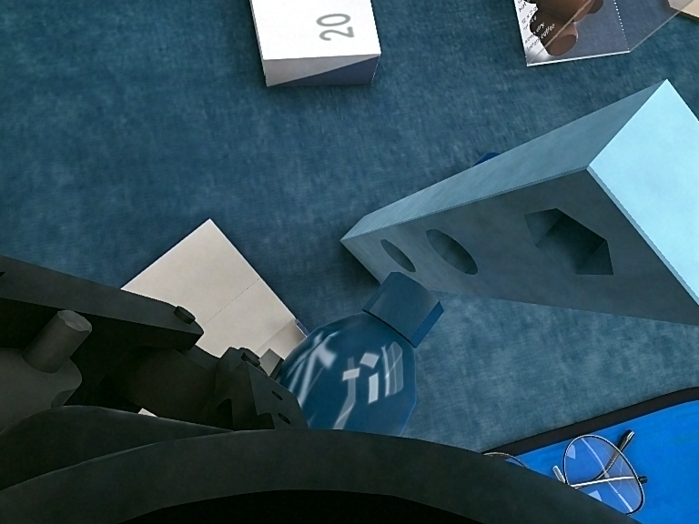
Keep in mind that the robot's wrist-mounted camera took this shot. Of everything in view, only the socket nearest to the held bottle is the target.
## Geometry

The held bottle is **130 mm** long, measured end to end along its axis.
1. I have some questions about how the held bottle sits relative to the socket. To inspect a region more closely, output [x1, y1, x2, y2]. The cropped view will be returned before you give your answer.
[250, 120, 590, 460]
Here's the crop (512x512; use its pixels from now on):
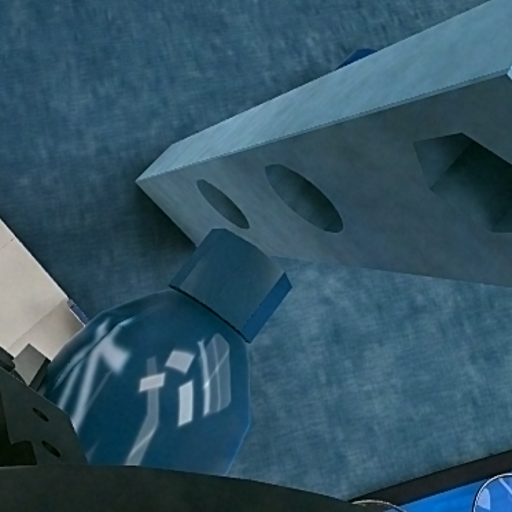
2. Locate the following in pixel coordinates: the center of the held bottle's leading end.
(252, 256)
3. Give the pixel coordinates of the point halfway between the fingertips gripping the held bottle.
(94, 462)
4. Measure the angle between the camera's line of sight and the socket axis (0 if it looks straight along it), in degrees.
71°
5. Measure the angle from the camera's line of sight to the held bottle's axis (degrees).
78°
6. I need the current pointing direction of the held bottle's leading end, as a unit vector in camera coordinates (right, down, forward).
[0.61, -0.77, 0.17]
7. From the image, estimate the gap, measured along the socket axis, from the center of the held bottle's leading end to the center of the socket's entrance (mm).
19.0 mm
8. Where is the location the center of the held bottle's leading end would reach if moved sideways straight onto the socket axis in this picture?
(247, 257)
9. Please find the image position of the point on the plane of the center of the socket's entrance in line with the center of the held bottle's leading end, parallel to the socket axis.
(308, 196)
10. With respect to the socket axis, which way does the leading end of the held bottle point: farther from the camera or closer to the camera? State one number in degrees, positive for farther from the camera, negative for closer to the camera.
0
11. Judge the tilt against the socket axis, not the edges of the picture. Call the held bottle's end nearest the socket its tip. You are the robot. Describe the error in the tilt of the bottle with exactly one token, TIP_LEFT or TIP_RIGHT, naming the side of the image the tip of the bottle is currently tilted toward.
TIP_LEFT
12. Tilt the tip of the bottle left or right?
Right
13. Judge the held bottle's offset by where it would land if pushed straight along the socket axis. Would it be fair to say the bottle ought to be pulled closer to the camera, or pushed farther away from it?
pushed
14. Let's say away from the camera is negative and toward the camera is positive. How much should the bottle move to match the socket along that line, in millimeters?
-3.4 mm
